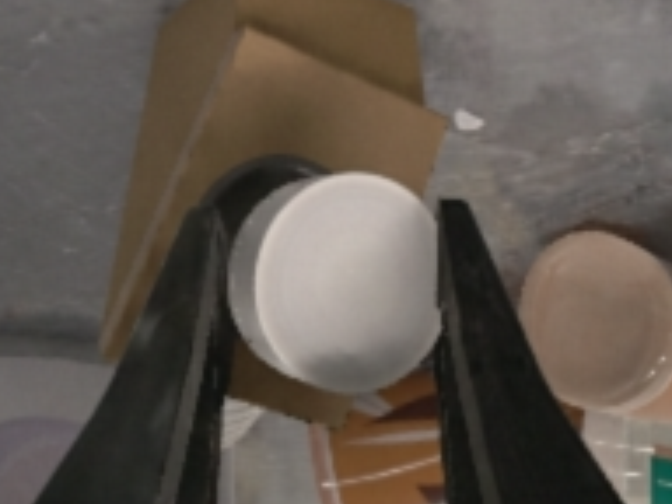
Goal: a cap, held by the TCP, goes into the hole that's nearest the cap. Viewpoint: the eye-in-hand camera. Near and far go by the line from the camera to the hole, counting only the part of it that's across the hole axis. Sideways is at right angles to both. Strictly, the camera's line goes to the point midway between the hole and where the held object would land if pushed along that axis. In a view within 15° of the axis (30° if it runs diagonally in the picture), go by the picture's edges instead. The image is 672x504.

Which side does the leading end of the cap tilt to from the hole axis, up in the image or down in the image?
Down
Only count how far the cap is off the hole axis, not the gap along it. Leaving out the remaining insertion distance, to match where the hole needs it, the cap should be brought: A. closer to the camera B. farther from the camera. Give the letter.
B
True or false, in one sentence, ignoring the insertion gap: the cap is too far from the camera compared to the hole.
False, it is not too far from the camera.
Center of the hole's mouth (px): (278,247)
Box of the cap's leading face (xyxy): [227, 177, 408, 377]
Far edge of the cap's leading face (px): (401,313)
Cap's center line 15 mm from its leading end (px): (353,278)
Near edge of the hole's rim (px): (205,211)
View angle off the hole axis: 16°
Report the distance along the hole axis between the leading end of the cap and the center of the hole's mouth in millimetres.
Hard to tell at this size: about 35 to 53 mm. A closer look would help.
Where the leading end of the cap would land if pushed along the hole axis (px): (267,247)
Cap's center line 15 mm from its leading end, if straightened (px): (352,290)
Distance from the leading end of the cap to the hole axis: 2 mm
